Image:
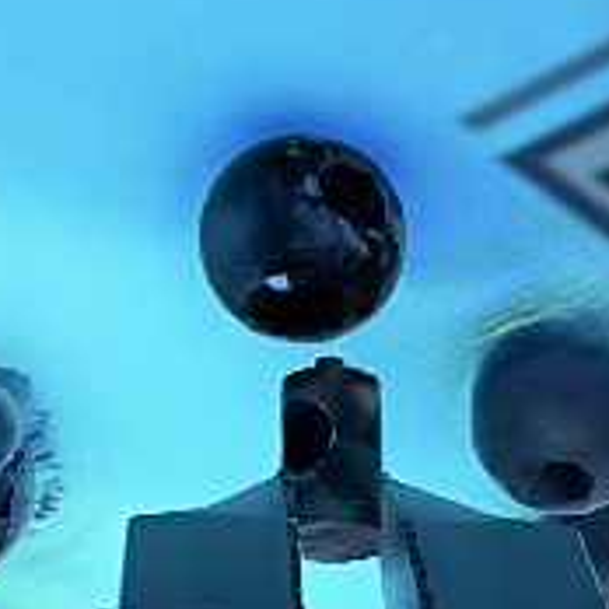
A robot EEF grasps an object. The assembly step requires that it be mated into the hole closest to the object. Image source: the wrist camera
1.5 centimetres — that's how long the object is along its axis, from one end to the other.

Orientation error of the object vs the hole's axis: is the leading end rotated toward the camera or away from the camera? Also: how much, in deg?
9° toward
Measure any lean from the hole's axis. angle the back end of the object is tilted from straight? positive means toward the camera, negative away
-9°
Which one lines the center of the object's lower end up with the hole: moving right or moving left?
Left
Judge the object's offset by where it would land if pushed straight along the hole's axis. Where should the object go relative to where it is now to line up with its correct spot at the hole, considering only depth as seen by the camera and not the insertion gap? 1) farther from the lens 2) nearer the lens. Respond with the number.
1
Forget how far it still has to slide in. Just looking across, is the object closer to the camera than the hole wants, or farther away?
closer
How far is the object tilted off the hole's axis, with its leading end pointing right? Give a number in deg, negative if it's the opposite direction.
-2
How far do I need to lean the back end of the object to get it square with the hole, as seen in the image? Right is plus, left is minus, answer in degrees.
-2°
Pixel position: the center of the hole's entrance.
(300, 305)
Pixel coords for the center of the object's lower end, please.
(329, 361)
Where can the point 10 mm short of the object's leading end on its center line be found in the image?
(331, 477)
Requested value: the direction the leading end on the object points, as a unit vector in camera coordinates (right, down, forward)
[0.03, -0.81, 0.58]
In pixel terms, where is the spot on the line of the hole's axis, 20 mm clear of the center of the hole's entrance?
(294, 515)
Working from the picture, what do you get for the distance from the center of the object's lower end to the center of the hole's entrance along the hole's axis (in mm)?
7.5
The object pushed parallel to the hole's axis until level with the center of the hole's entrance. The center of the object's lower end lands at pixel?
(331, 284)
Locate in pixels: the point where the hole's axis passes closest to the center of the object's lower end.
(297, 381)
